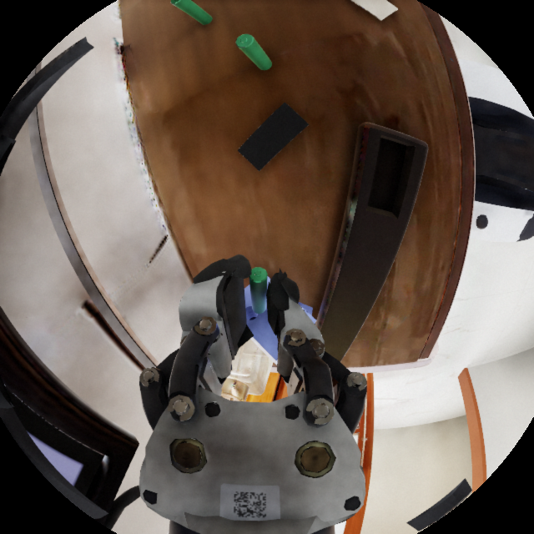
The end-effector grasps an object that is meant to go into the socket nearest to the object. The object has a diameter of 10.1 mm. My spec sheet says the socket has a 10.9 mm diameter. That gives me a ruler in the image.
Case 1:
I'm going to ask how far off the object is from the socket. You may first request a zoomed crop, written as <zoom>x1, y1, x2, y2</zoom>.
<zoom>210, 240, 310, 340</zoom>
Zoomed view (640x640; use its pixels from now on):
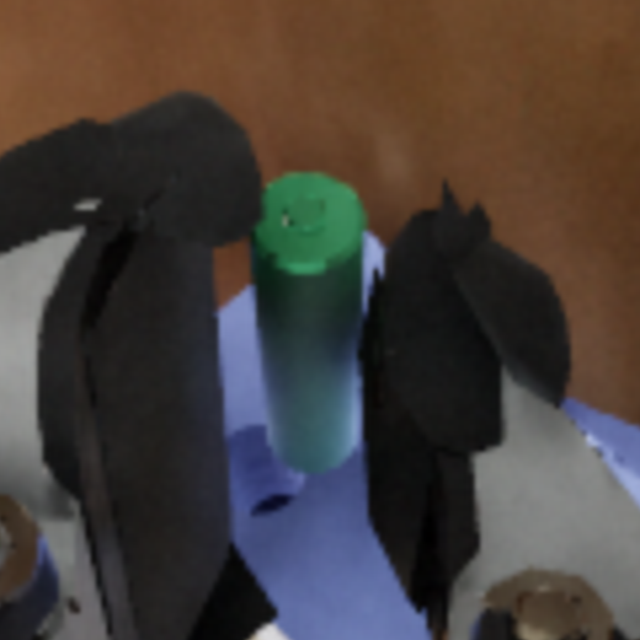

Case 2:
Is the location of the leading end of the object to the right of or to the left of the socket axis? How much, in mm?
Right, 7.0 mm

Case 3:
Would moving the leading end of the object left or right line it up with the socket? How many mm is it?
Left, 7.0 mm

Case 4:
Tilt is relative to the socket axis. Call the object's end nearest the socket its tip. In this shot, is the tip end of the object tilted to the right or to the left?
It's tilted to the left.

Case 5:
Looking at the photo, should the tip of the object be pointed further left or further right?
It should be pointed further right.

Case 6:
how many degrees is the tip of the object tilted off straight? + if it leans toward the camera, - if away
+3°

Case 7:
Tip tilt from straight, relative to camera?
3° toward the camera.

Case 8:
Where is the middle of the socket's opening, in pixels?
(258, 469)

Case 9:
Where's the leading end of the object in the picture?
(312, 433)

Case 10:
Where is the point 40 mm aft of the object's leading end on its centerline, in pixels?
(306, 243)

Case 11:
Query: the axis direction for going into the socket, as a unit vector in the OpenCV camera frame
[0.05, 0.52, 0.86]

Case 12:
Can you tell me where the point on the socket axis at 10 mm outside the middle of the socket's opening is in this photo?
(247, 439)

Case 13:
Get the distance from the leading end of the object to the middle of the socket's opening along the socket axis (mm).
4.2 mm

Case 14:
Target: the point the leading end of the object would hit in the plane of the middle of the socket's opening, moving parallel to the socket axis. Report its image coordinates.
(314, 446)

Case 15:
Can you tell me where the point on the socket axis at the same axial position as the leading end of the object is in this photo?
(254, 457)
